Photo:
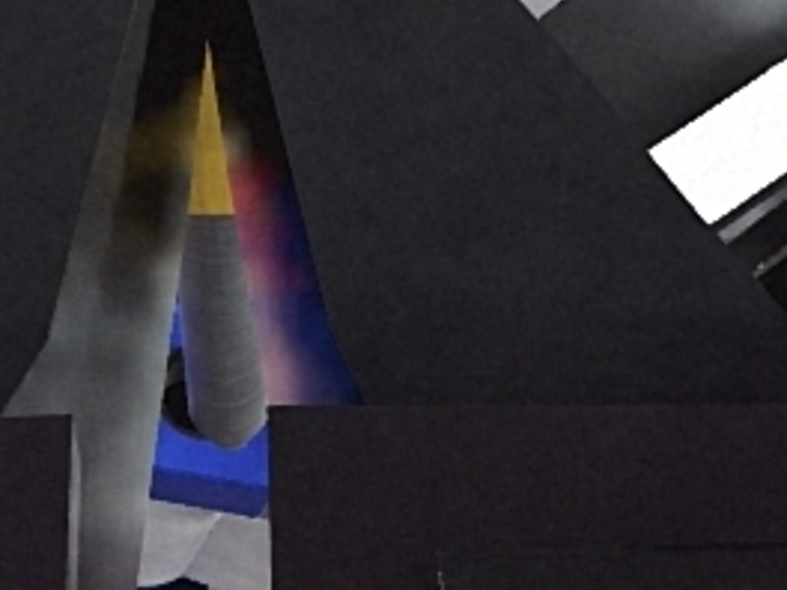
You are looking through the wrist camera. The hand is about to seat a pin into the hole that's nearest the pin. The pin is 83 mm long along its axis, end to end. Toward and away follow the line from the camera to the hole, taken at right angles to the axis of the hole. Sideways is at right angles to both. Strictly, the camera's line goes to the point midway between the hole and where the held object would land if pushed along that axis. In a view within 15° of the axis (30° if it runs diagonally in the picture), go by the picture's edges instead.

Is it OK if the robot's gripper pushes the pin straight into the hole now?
Not yet. Swing the pin's rear end 12 degrees to the right, pivoting on its lower end. Shift the pin 3.6 mm to the left and 6.5 mm away from the viewer. Then push it straight in.
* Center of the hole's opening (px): [203, 390]
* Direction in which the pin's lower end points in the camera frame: [0.03, 0.65, 0.76]
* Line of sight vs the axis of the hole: 20 degrees
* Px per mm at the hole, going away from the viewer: 10.4
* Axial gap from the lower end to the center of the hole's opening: 12.0 mm
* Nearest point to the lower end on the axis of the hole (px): [222, 345]
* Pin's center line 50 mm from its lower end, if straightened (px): [340, 200]
